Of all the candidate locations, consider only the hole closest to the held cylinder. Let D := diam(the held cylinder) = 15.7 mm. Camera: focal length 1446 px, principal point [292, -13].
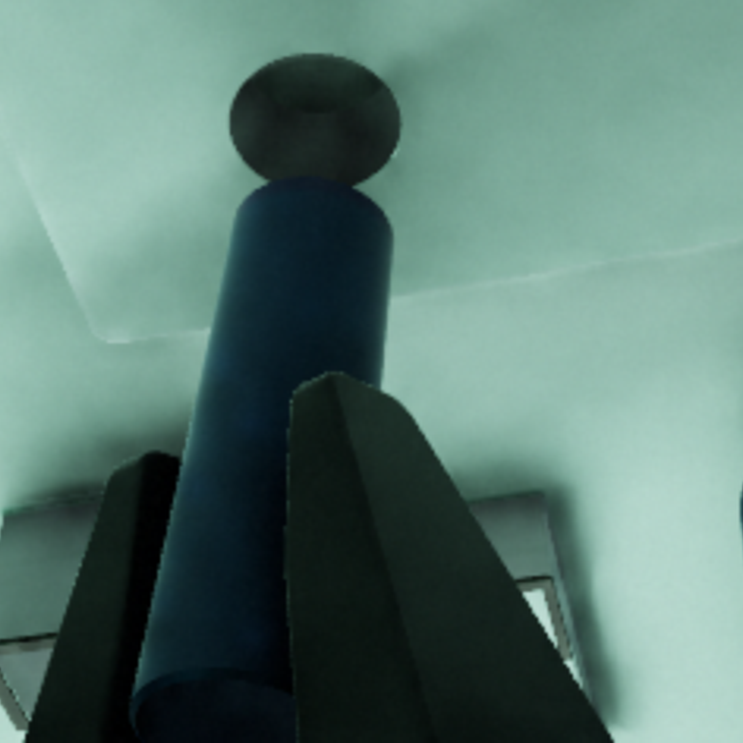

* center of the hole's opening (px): [314, 125]
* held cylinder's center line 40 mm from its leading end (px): [256, 615]
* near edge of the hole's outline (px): [317, 54]
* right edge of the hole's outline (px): [400, 129]
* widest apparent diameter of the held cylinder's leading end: 162 px
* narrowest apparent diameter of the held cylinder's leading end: 114 px
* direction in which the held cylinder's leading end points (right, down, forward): [0.12, -0.58, 0.81]
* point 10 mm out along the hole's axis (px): [312, 189]
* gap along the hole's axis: 7.2 mm
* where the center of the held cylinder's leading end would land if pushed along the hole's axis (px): [315, 186]
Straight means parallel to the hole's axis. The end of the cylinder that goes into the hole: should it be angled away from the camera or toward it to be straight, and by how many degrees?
Away from the camera, 5°
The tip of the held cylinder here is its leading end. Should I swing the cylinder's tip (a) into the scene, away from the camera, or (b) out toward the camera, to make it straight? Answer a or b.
a
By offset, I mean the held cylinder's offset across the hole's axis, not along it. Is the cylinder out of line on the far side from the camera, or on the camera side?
On the far side from the camera, 7.6 mm.
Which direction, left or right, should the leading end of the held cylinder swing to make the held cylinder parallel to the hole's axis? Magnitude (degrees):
left, 4°
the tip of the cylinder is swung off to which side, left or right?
right
